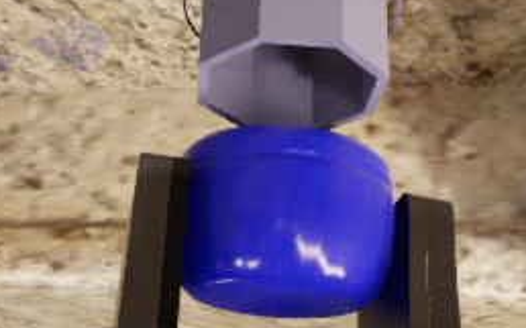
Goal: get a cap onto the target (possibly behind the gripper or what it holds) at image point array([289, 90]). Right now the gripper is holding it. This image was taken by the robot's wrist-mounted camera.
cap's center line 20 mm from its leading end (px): [276, 297]
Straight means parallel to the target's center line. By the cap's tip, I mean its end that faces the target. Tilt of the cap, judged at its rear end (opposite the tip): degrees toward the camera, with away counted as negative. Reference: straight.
-4.0°
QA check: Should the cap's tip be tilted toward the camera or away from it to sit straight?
The tip should be tilted 4.0° away from the camera.
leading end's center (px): [285, 165]
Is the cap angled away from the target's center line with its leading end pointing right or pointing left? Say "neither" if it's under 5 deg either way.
neither
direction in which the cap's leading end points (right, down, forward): [0.08, -0.93, 0.36]
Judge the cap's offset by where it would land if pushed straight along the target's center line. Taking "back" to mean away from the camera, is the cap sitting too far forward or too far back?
too far back
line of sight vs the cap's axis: 68.5 deg
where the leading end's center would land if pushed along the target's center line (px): [285, 141]
